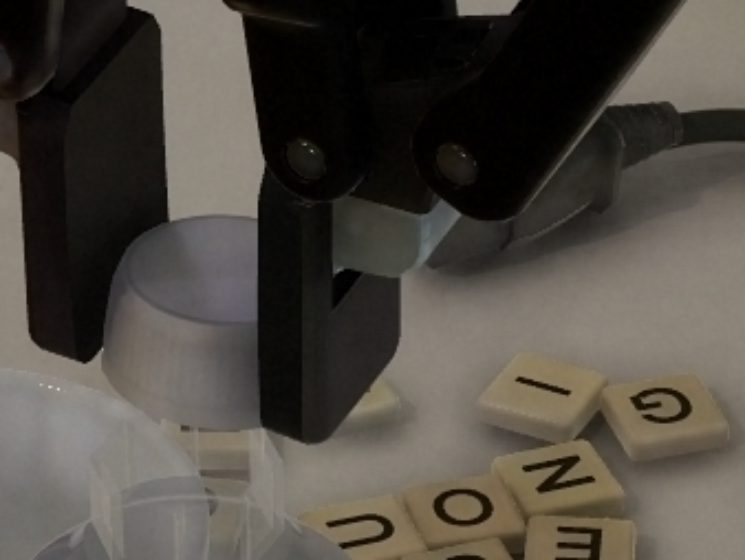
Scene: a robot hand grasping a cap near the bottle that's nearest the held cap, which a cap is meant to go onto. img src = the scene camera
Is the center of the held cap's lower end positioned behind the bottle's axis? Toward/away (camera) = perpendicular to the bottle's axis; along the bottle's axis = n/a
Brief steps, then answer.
Lower end at (222, 363), bottle at (185, 459)
Gap along the axis ≈ 9.3 mm
Pushed straight on, it lands at (223, 429)
Its miss has a component of 28.8 px away from the viewer
Scale that way ≈ 4.85 px/mm
Offset = 28.8 / 4.85 = 5.9 mm
Final answer: Yes
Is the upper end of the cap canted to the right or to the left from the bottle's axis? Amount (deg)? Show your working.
Lower end at (222, 363)
10 mm back along its center line: (226, 291)
If it were straight, that would be at (220, 291)
The difference has a component of 5.6 px to the right
At about 8.63 px/mm, that's 5.6 / 8.63 = 0.6 mm
Its upper end leans asin(0.6 / 10) = 3° that way, so its lower end points to the left
Final answer: Right, 3°
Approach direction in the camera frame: [0.01, 0.85, 0.53]
